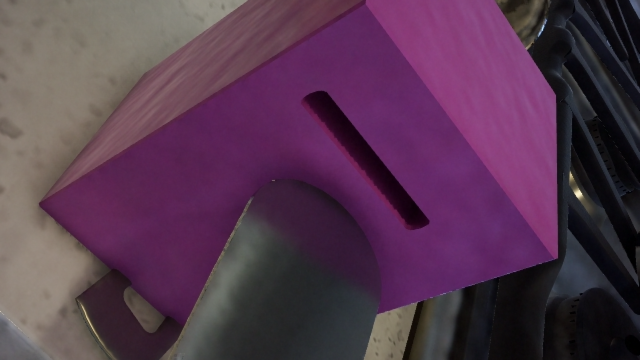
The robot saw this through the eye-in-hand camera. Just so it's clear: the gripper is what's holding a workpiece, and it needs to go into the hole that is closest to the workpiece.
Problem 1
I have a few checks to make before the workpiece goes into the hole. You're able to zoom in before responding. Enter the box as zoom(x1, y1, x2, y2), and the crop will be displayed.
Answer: zoom(200, 0, 560, 360)
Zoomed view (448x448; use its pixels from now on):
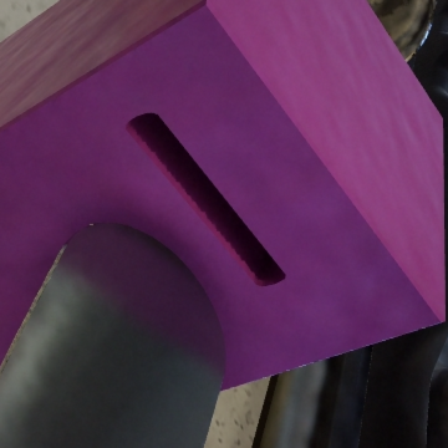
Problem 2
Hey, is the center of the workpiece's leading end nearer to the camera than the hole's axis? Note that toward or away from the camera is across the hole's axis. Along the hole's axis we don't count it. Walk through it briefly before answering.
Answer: Leading end at (170, 254), hole at (208, 204)
Gap along the axis ≈ 4.8 mm
Pushed straight in, it lands at (178, 230)
Its miss has a component of 34.0 px further from the camera
Scale that way ≈ 5.6 px/mm
Offset = 34.0 / 5.6 = 6.1 mm
=> no
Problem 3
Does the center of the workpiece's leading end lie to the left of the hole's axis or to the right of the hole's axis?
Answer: left
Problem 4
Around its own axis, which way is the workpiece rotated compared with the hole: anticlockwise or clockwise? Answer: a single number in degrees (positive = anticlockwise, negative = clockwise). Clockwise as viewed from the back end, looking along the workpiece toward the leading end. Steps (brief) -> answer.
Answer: Across its leading end, its midline runs from (134, 221) to (205, 285)
Matched to the hole, that would run from (139, 218) to (200, 287)
So it's rolled about 9° anticlockwise
=> +9
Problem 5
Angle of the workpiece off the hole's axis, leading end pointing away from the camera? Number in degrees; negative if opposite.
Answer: -1
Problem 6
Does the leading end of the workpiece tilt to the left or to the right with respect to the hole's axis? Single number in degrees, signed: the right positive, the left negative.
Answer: +2
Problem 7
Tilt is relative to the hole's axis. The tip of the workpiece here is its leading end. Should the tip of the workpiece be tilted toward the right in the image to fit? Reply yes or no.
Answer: no
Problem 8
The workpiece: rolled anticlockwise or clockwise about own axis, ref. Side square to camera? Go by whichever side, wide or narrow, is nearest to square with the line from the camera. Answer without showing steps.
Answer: clockwise
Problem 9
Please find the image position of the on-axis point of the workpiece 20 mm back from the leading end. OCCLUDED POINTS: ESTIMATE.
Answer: (125, 367)
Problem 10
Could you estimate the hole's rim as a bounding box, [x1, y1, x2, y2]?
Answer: [125, 115, 285, 284]
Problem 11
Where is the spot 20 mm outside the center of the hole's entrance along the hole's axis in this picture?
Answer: (175, 311)
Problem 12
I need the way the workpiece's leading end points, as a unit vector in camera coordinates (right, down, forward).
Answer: [0.28, -0.64, 0.72]
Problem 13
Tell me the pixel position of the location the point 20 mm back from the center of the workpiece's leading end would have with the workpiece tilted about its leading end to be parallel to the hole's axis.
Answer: (132, 367)
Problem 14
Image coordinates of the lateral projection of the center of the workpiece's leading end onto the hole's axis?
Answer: (201, 228)
